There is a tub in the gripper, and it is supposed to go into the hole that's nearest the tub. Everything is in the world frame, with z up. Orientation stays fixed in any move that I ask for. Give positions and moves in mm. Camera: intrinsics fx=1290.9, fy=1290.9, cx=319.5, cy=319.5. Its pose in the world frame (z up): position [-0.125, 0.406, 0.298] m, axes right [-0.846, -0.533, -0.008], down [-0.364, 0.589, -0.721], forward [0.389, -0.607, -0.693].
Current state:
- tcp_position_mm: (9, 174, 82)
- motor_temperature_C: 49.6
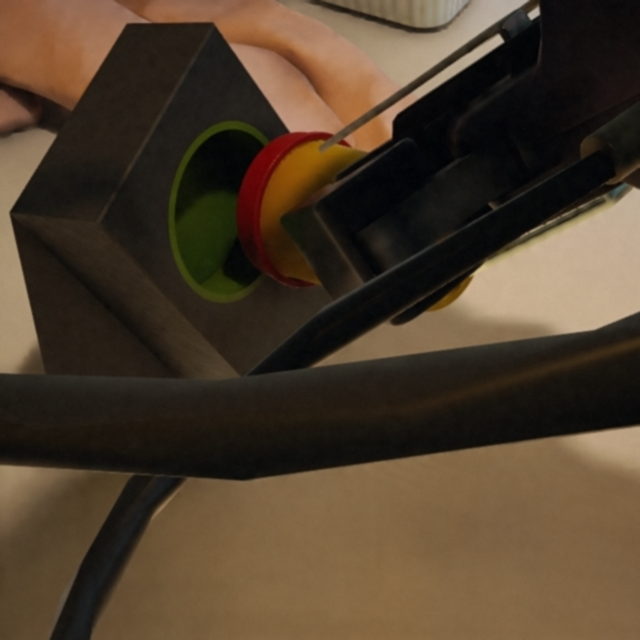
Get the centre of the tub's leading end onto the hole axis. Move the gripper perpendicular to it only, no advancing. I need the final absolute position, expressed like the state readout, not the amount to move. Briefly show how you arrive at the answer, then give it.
Now at (9, 174, 82)
Move by (3, 18, 8)
x: 9 + 3 = 12
y: 174 + 18 = 192
z: 82 + 8 = 90
So: (12, 192, 90)
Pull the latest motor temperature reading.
49.6 C
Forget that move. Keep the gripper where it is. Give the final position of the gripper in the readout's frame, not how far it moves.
(9, 174, 82)
